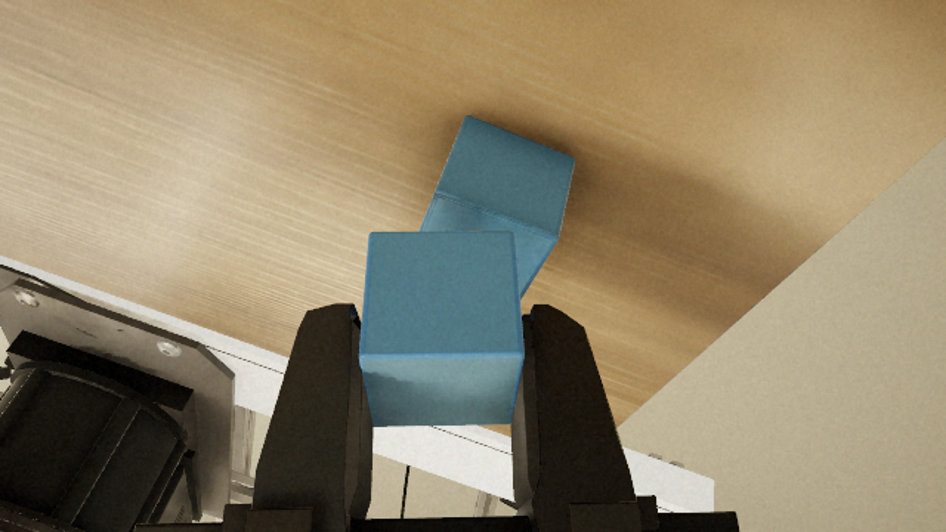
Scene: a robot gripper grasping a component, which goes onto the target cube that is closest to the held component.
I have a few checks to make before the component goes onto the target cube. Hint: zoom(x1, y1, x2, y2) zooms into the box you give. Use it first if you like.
zoom(240, 0, 750, 510)
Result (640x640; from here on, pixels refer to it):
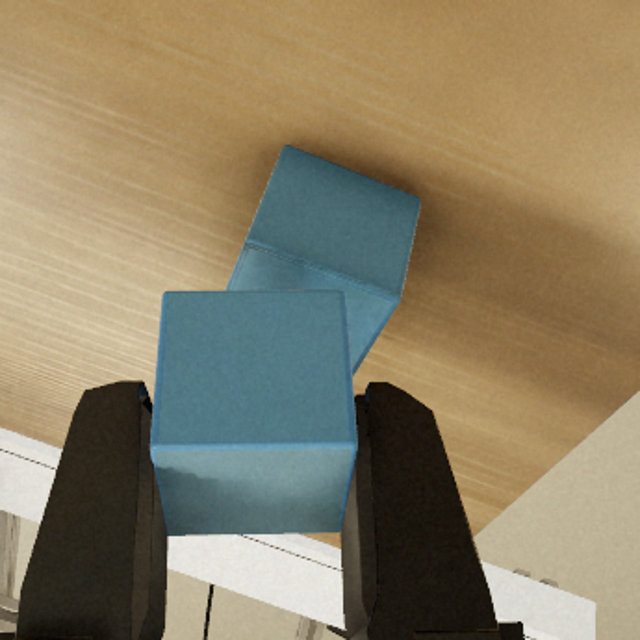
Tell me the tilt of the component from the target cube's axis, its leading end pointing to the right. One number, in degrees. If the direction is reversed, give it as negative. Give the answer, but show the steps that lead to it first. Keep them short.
Leading end at [254, 342]
20 mm back along its center line: [255, 445]
If it were straight, that would be at [221, 439]
The difference has a component of 33.5 px to the right
At about 6.49 px/mm, that's 33.5 / 6.49 = 5.2 mm
Its back end leans asin(5.2 / 20) = 15° that way, so its leading end points to the left
Final answer: -15
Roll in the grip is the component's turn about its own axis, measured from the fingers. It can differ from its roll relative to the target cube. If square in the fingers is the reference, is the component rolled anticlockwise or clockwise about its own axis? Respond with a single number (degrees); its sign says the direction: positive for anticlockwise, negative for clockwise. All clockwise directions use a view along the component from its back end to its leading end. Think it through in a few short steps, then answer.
Across its leading end, its midline runs from [168, 343] to [339, 342]
Square in the fingers, that would run from [168, 342] to [339, 342]
So it's rolled about 0°
Final answer: 0
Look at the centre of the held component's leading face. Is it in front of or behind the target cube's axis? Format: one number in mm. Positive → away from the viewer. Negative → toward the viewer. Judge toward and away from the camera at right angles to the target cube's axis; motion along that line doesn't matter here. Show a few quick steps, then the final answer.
Leading end at [254, 342], target cube at [297, 321]
Gap along the axis ≈ 14.2 mm
Pushed straight on, it lands at [274, 283]
Its miss has a component of 29.5 px toward the viewer
Scale that way ≈ 3.6 px/mm
Offset = 29.5 / 3.6 = 8.2 mm
Final answer: -8.2
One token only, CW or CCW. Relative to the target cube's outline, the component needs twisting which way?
CW
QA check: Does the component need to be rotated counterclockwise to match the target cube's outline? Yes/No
No
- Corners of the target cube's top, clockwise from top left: [241, 238], [403, 300], [345, 392], [205, 340]
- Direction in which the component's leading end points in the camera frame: [-0.03, -0.79, 0.62]
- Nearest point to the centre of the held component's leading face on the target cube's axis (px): [280, 380]
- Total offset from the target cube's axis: 10.3 mm
